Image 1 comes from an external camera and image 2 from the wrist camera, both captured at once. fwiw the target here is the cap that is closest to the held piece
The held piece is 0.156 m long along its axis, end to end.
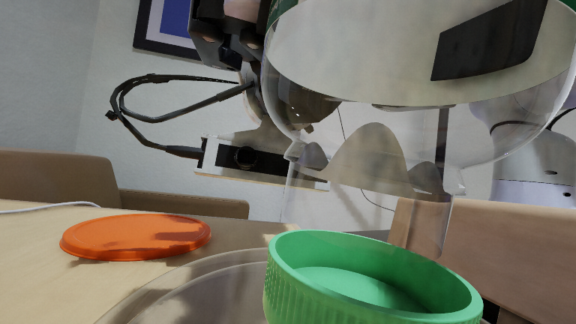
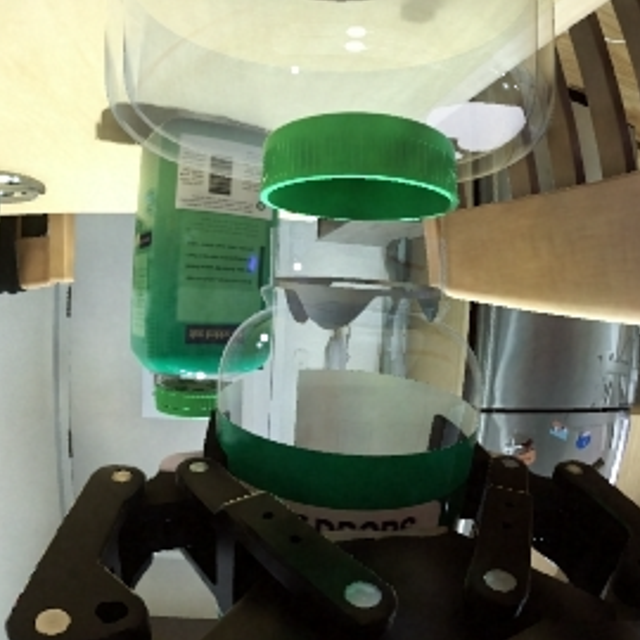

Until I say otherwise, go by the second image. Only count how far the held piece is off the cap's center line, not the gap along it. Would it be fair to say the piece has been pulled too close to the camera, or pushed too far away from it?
pulled

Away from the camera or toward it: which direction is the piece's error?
Toward the camera.

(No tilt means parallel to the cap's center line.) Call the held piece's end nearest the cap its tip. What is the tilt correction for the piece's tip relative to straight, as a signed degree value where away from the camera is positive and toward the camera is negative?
+6°

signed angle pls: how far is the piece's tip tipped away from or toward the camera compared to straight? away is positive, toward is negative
-6°
